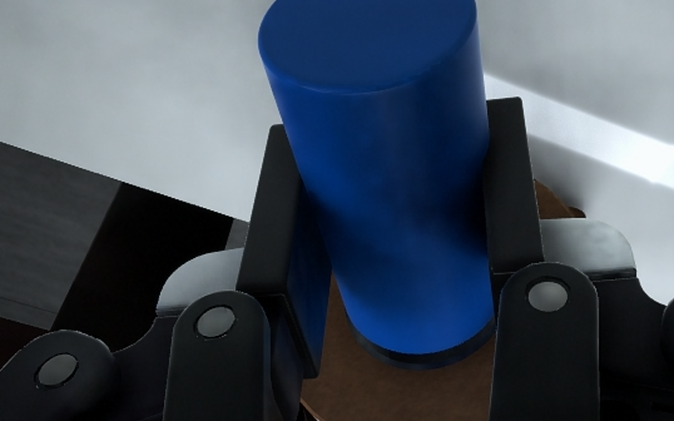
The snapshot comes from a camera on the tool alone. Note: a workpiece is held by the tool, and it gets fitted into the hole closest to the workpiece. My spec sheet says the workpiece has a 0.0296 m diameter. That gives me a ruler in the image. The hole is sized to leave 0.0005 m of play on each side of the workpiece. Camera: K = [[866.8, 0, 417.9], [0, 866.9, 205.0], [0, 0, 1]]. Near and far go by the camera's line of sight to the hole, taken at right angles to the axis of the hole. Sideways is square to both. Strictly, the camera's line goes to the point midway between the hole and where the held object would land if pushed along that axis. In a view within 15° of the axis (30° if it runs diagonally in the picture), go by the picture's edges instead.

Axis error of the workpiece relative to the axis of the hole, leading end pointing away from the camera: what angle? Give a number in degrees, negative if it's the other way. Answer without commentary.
-5
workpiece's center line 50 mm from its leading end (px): (378, 77)
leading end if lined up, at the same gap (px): (420, 275)
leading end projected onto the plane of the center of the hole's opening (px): (430, 300)
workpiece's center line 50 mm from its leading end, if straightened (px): (336, 117)
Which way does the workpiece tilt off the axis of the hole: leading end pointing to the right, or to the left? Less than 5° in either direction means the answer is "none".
left
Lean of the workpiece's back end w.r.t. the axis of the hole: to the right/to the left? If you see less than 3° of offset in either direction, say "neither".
right
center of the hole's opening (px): (427, 288)
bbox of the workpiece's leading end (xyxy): [344, 225, 503, 355]
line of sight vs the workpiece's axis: 37°
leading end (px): (423, 286)
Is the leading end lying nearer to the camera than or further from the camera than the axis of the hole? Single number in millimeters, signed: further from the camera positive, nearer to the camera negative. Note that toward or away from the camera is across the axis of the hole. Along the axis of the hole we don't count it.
-2.5
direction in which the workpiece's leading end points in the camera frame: [0.13, 0.66, 0.74]
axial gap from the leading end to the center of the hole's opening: 5.4 mm
